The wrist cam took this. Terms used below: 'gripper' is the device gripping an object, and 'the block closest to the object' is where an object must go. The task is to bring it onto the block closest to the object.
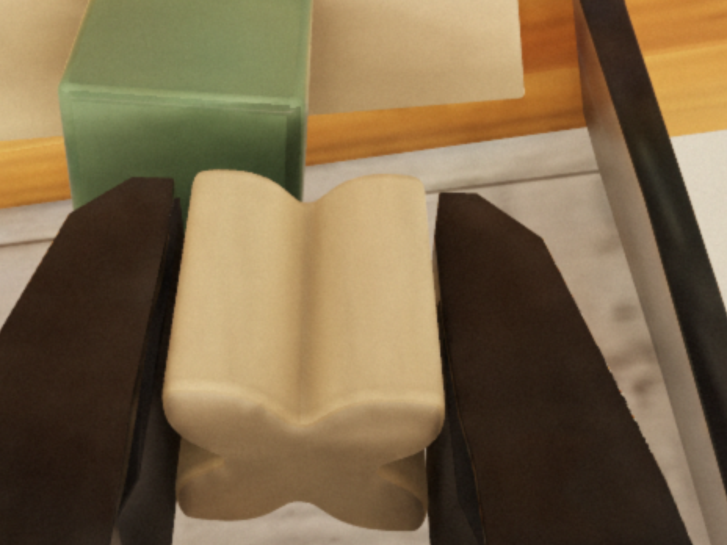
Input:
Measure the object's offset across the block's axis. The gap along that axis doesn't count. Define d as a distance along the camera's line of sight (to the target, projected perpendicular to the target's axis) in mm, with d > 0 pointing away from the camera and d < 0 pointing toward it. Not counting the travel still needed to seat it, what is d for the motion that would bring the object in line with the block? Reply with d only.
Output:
4.2
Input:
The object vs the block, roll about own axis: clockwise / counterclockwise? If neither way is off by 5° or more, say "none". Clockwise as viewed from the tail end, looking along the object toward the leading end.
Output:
none
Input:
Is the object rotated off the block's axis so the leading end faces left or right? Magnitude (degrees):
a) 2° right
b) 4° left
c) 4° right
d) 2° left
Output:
d
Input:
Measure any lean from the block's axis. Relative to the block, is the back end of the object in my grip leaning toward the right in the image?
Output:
Yes
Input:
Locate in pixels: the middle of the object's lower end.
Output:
[306, 240]
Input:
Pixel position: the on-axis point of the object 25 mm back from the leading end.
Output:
[300, 467]
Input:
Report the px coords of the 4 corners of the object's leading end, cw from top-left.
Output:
[190, 161], [427, 170], [409, 311], [203, 301]
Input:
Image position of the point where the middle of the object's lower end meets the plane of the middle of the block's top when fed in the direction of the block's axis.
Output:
[309, 183]
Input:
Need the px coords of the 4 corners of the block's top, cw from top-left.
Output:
[55, 92], [304, 107], [297, 280], [77, 263]
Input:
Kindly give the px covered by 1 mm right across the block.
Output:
8.2
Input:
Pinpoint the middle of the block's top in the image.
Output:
[182, 191]
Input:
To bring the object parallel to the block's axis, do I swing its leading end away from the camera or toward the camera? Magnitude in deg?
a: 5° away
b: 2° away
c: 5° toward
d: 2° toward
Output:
a
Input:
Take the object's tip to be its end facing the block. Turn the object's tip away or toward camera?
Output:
away
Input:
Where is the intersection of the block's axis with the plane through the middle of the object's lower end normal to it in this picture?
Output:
[171, 248]
